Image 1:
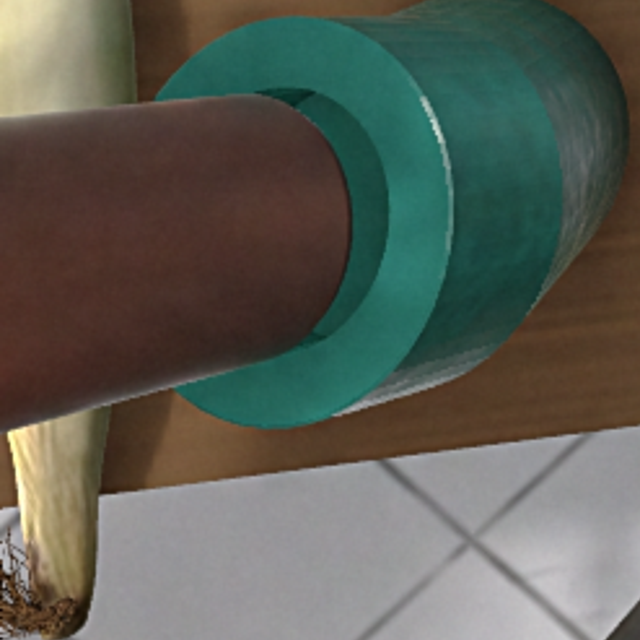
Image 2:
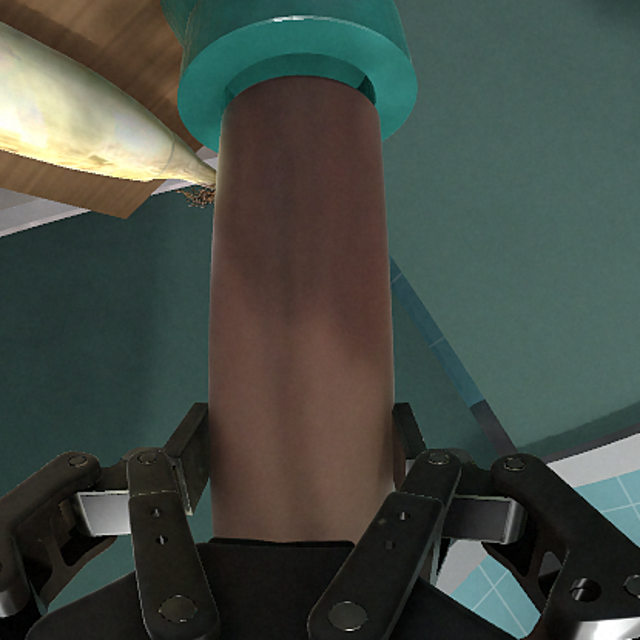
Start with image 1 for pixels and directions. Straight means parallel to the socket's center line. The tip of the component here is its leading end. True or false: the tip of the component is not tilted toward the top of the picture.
False

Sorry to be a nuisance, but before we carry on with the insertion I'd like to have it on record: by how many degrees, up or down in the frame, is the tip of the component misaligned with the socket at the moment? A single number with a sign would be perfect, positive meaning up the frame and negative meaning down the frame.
+2°

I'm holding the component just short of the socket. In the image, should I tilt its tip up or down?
Down

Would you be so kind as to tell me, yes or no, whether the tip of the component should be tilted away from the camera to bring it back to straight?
Yes

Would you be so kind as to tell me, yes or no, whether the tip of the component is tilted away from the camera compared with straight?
No
